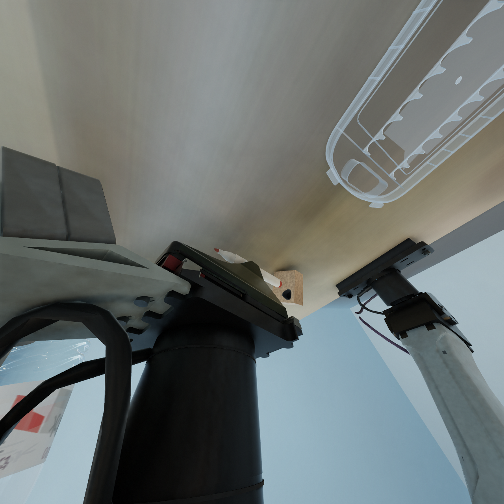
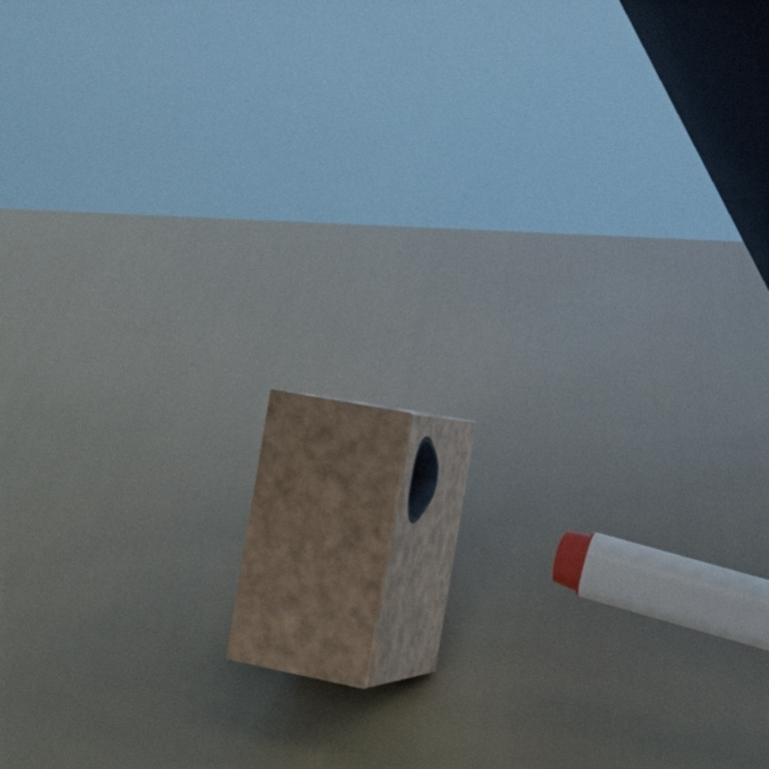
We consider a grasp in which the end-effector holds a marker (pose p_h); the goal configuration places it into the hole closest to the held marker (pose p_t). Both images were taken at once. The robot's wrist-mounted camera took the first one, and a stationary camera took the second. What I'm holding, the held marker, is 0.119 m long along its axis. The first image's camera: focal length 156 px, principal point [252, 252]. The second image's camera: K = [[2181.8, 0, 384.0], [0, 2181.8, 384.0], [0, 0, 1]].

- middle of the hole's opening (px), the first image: [287, 294]
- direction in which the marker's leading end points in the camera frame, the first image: [0.67, 0.44, 0.59]
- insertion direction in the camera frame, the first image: [0.66, 0.36, 0.66]
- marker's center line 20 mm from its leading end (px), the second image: [660, 584]
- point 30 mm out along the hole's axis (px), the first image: [276, 290]
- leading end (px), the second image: [558, 555]
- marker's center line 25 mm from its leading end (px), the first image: [269, 278]
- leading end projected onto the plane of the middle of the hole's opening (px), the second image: [409, 527]

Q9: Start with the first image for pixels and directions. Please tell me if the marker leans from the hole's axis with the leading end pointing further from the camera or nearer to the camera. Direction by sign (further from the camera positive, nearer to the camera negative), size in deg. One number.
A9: -4

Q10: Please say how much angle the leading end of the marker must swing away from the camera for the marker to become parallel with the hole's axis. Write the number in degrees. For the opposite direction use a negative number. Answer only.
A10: 4
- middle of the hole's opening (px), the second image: [423, 479]
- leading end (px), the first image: [279, 284]
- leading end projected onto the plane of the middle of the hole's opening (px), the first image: [289, 288]

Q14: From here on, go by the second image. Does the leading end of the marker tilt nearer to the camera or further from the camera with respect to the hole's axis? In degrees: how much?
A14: 3 degrees nearer

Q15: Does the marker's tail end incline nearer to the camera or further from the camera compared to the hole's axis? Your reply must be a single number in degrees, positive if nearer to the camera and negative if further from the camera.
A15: -3
